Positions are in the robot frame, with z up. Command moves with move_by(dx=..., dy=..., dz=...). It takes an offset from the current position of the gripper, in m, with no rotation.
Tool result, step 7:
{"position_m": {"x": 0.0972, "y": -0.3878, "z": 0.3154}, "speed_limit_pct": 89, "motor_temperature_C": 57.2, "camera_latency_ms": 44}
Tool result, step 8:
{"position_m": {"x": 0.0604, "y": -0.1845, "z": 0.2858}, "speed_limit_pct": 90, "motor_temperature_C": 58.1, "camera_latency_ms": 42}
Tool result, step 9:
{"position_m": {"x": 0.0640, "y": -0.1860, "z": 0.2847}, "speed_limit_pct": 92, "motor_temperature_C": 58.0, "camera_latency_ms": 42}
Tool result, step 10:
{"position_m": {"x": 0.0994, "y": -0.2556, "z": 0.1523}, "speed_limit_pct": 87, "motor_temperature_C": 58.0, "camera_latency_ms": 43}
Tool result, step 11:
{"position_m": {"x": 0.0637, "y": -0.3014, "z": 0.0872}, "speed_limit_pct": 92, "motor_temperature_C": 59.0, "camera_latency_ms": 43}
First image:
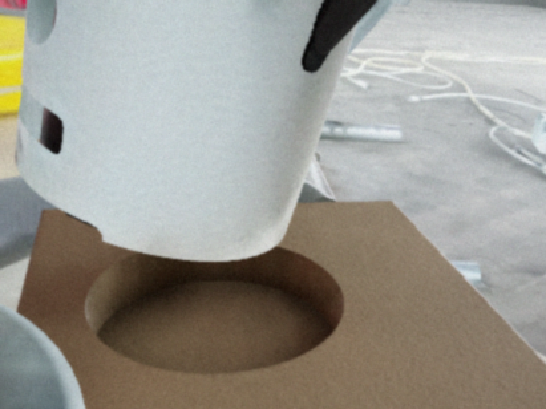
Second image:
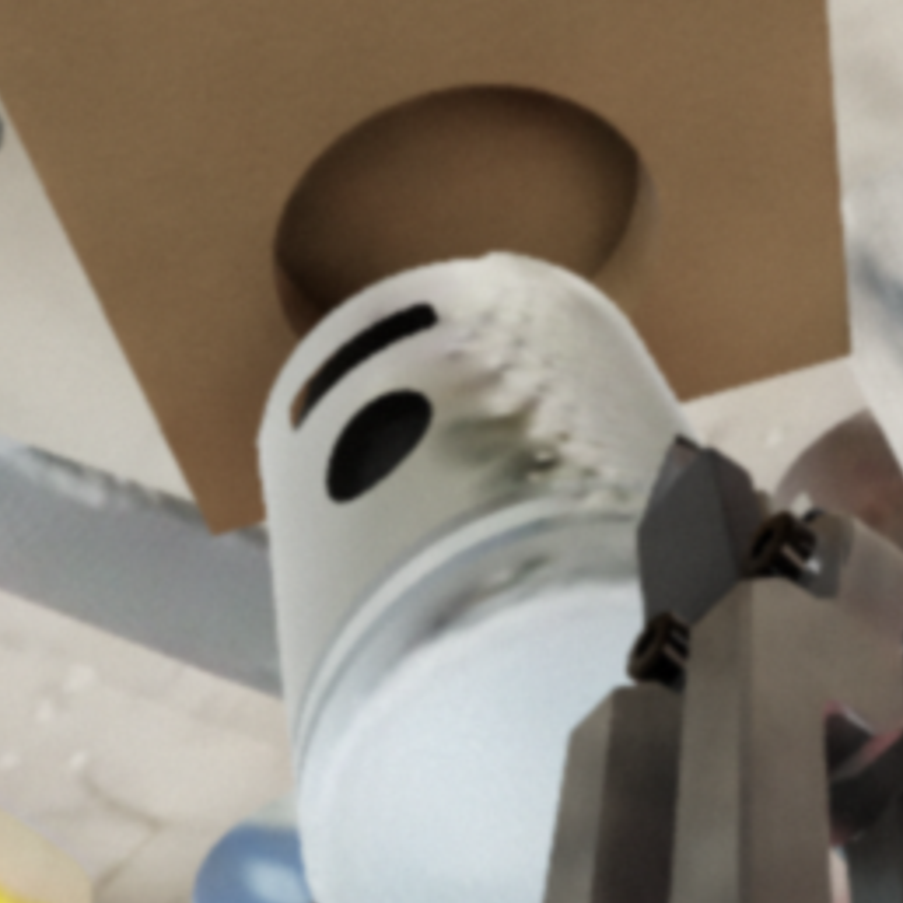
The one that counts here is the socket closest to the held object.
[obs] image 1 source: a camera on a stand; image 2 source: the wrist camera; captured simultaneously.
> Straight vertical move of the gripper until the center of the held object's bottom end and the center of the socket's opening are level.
move_by(dx=0.0000, dy=0.0000, dz=-0.0221)
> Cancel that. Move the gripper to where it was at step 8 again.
move_by(dx=-0.0033, dy=0.1169, dz=0.1986)
